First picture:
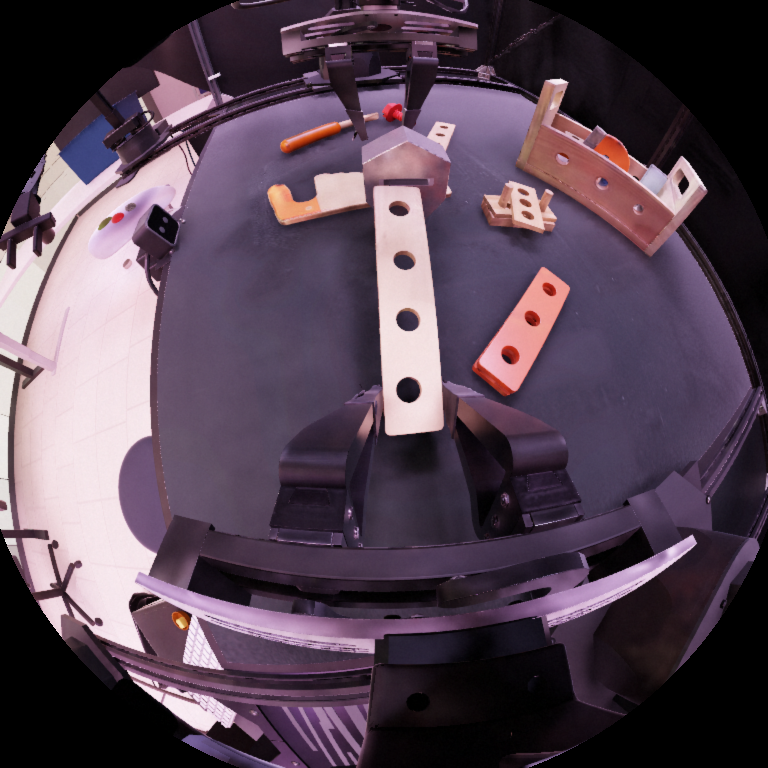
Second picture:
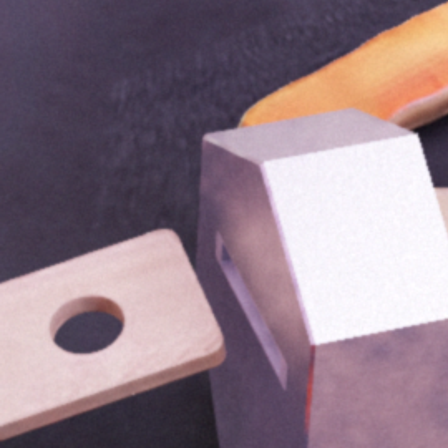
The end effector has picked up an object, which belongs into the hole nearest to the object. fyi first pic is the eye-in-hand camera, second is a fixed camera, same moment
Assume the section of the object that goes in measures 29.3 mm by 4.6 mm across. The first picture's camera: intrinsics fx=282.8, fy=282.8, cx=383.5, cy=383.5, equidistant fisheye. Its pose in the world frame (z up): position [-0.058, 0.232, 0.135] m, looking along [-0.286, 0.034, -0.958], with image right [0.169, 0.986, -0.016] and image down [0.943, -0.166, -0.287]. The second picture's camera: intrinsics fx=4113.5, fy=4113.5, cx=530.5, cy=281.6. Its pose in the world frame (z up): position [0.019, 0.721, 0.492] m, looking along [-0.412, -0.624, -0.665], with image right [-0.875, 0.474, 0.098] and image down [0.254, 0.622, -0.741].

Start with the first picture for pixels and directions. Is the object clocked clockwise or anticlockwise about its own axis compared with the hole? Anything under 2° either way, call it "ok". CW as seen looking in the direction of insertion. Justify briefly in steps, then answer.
Across its leading end, its midline runs from [373, 187] to [418, 189]
Matched to the hole, that would run from [373, 189] to [418, 187]
So it's rolled about 5° clockwise
Answer: clockwise
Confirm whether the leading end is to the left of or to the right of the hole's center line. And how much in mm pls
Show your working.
Leading end at [396, 188], hole at [406, 181]
Gap along the axis ≈ 6.0 mm
Pushed straight in, it lands at [395, 183]
Its miss has a component of 11.3 px to the left
Scale that way ≈ 1.54 px/mm
Offset = 11.3 / 1.54 = 7.3 mm
Answer: 7.3 mm left
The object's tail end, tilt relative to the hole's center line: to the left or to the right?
left
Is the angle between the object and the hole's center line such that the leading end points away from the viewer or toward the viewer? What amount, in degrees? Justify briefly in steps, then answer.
Leading end at [396, 188]
50 mm back along its center line: [402, 250]
If it were straight, that would be at [404, 238]
The difference has a component of 12.5 px away from the viewer
At about 1.25 px/mm, that's 12.5 / 1.25 = 10.0 mm
Its tail end leans asin(10.0 / 50) = 12° that way, so its leading end points toward the viewer
Answer: 12° toward
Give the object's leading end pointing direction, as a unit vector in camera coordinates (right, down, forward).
[-0.05, -1.00, 0.08]
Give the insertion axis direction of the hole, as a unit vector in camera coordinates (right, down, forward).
[-0.06, -0.96, 0.29]
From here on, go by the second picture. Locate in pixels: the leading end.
[202, 292]
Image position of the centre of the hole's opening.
[250, 309]
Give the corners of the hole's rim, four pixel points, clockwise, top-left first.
[222, 241], [281, 355], [279, 379], [221, 264]
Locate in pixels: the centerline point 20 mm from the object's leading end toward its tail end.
[89, 331]
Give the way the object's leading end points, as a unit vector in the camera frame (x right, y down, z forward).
[0.93, -0.32, 0.19]
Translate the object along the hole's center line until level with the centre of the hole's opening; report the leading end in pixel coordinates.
[236, 285]
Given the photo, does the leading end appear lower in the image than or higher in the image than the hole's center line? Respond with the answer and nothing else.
higher
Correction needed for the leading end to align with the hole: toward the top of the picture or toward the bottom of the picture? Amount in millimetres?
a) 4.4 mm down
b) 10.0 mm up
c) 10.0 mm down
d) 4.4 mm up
a
